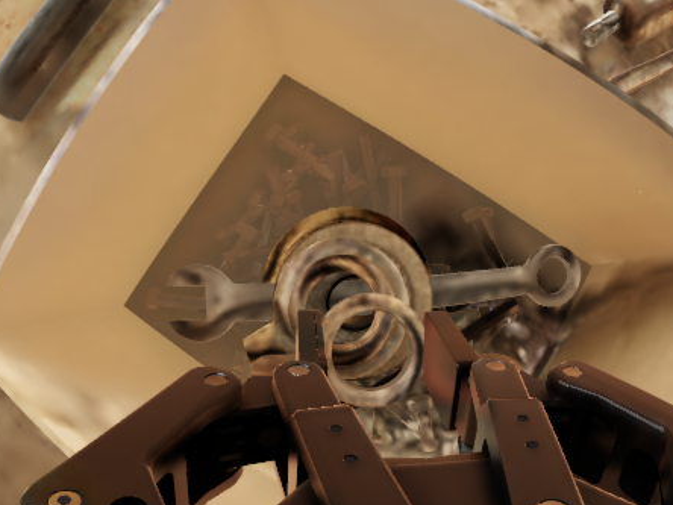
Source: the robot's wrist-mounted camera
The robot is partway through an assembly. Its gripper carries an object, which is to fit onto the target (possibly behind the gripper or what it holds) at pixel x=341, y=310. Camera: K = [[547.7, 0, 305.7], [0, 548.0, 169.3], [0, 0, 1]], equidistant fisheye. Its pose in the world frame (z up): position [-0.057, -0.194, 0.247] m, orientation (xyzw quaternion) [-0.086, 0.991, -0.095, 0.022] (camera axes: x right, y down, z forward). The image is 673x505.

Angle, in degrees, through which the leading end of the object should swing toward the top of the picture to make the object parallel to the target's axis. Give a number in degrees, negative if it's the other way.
+1
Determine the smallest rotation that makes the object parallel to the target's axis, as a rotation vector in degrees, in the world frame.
[-1, 4, 0]
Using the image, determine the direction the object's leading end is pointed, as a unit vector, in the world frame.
[0.07, 0.02, -1.00]
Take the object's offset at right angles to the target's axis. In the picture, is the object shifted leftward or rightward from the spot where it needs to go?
It's shifted rightward.
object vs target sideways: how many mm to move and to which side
9 mm, left
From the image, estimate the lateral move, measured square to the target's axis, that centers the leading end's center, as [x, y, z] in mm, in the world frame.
[10.9, -10.5, 0.0]
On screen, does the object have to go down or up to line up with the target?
Up
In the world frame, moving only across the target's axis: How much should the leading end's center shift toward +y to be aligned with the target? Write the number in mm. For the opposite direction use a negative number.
-10
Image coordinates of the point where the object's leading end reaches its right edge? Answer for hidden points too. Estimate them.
(425, 347)
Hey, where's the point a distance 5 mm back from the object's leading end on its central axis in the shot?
(372, 351)
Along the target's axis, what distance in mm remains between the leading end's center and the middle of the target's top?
Unclear when looking along the axis: probably 0 to 7 mm. A look from the side would settle it.
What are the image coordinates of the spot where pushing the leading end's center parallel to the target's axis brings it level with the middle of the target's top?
(368, 347)
